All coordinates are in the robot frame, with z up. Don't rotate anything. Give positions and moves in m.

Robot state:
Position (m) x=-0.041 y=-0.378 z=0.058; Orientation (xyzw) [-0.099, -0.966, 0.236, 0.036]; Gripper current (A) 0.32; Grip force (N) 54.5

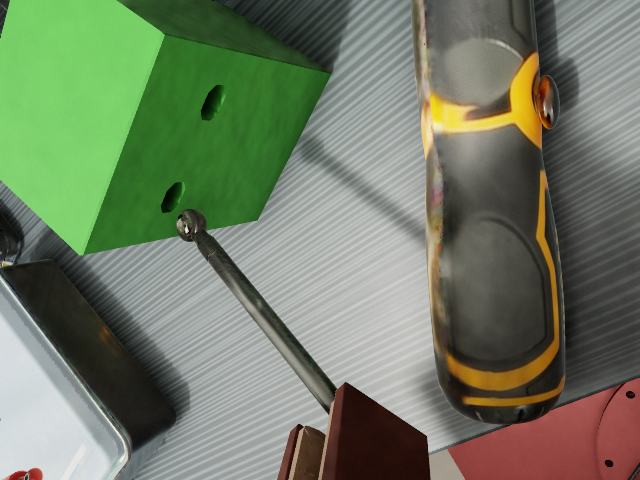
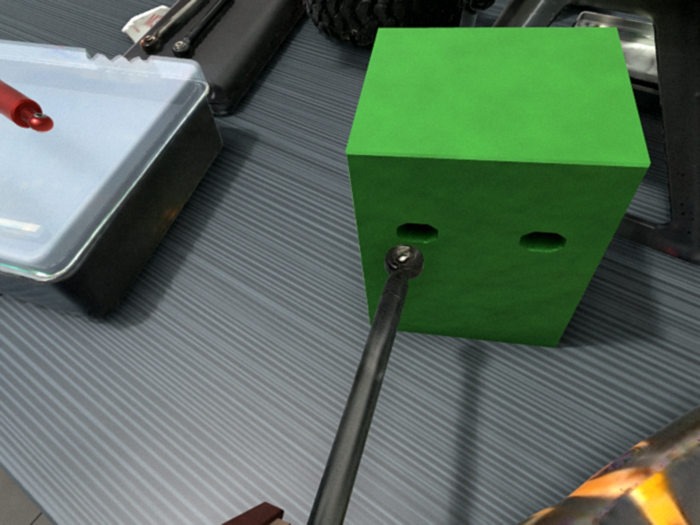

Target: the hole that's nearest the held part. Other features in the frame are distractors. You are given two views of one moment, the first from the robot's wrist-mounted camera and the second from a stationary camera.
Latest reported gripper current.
0.32 A
